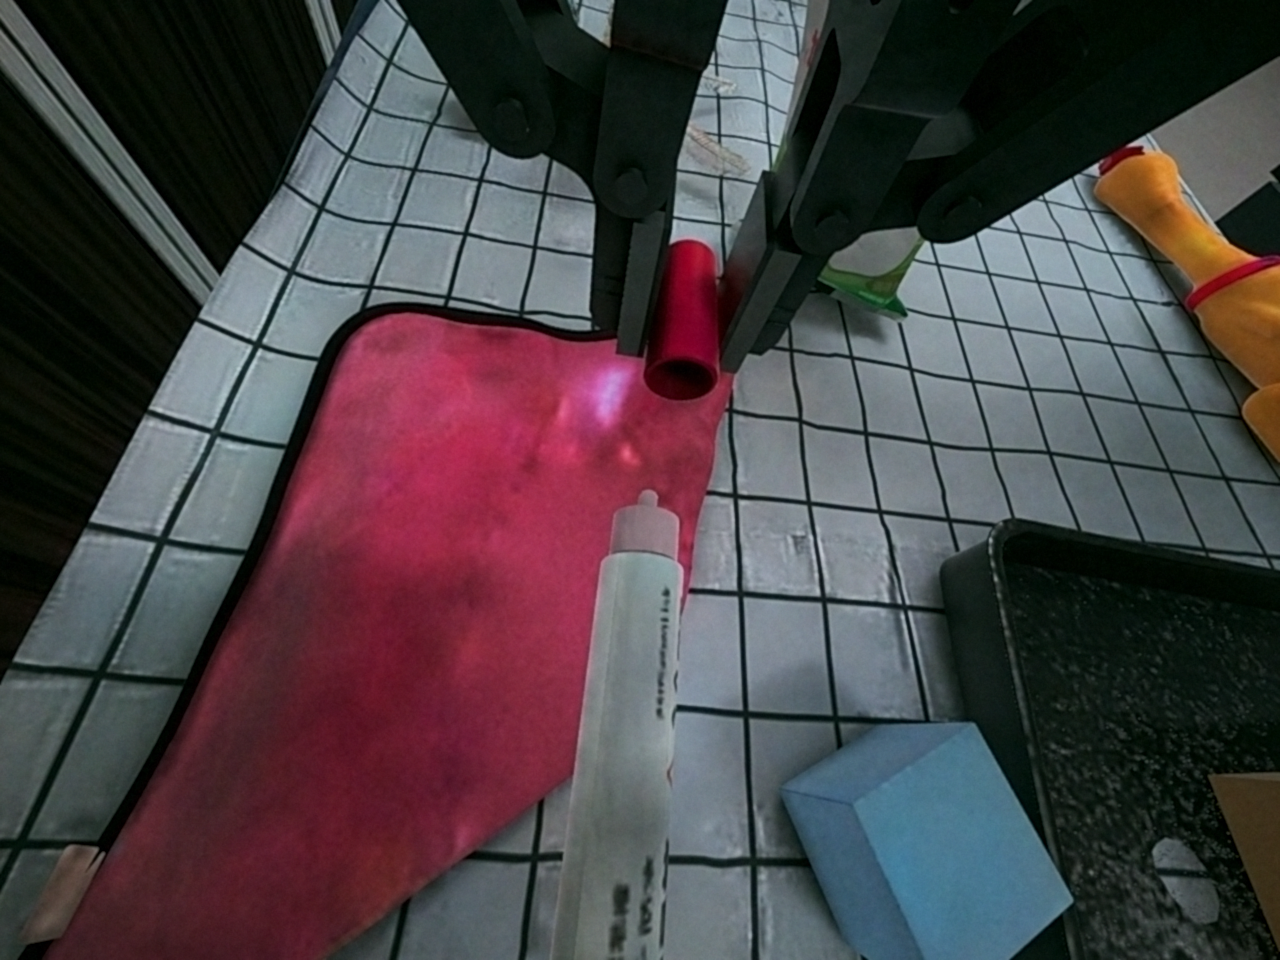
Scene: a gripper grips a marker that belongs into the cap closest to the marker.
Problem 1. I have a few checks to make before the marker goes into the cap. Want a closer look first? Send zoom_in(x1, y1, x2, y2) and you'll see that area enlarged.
zoom_in(390, 230, 890, 730)
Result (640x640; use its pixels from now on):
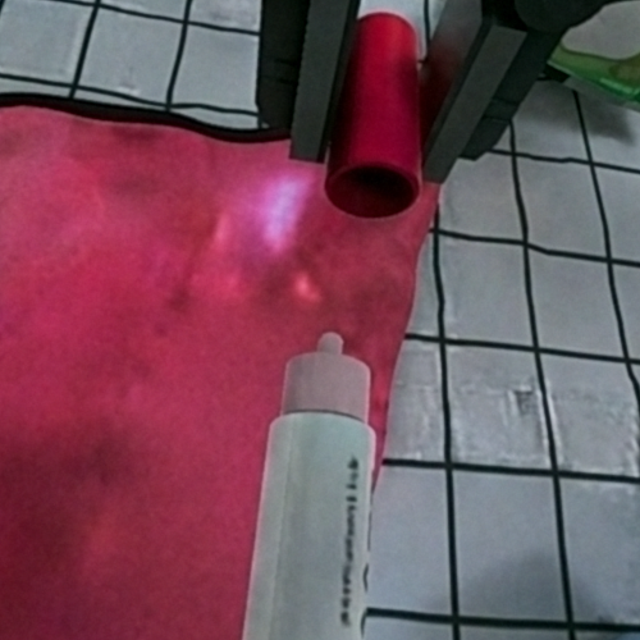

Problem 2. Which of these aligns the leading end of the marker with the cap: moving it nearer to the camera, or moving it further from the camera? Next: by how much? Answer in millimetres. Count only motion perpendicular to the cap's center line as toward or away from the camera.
2 mm nearer

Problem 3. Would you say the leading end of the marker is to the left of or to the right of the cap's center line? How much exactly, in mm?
5 mm left

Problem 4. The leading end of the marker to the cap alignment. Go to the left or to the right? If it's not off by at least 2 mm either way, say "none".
Right

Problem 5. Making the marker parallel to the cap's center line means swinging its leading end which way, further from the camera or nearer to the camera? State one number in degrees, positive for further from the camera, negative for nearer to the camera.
-1
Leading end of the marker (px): [331, 333]
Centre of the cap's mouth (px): [372, 193]
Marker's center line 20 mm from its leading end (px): [320, 461]
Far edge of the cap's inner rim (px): [369, 217]
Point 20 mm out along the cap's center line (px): [366, 297]
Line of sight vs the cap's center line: 53°
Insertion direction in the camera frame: [0.08, -0.90, 0.44]
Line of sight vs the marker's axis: 64°
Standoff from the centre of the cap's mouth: 26 mm
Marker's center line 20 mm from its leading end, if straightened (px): [321, 462]
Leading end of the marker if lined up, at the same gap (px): [364, 330]
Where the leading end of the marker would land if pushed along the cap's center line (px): [342, 198]
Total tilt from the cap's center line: 1°
